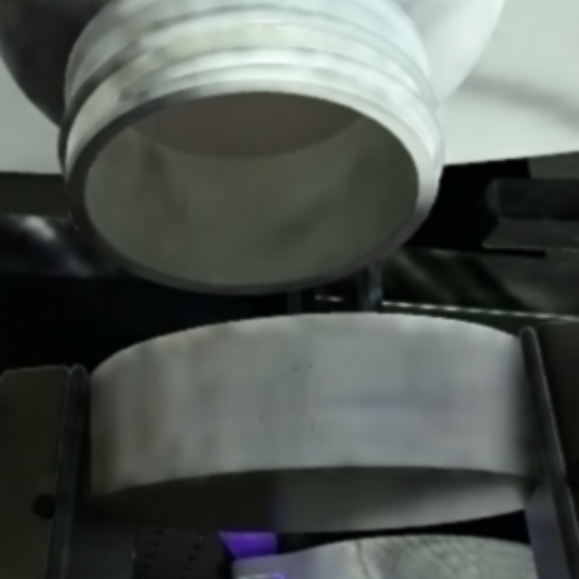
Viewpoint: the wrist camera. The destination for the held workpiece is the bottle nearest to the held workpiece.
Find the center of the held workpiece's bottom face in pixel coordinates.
(308, 381)
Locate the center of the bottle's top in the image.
(248, 203)
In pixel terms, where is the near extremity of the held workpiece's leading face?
(310, 313)
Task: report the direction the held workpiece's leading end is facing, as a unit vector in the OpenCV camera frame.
[-0.01, -0.92, 0.38]
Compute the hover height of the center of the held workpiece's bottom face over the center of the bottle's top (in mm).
15.7 mm
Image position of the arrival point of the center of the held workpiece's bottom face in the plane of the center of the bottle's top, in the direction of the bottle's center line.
(297, 237)
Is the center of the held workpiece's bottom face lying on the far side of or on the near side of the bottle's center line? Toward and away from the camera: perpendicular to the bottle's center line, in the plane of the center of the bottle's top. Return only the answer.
Far side
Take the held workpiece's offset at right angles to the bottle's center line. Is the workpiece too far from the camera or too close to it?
Too far from the camera, by 6.4 mm.
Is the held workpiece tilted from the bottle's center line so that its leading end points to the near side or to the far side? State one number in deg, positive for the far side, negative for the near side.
-11
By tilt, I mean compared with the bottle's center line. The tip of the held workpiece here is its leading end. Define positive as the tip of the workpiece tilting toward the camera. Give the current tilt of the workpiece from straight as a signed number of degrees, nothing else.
11
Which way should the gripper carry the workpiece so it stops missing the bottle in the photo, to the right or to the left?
It should carry it to the left.
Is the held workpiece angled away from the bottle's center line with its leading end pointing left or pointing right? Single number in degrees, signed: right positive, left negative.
0
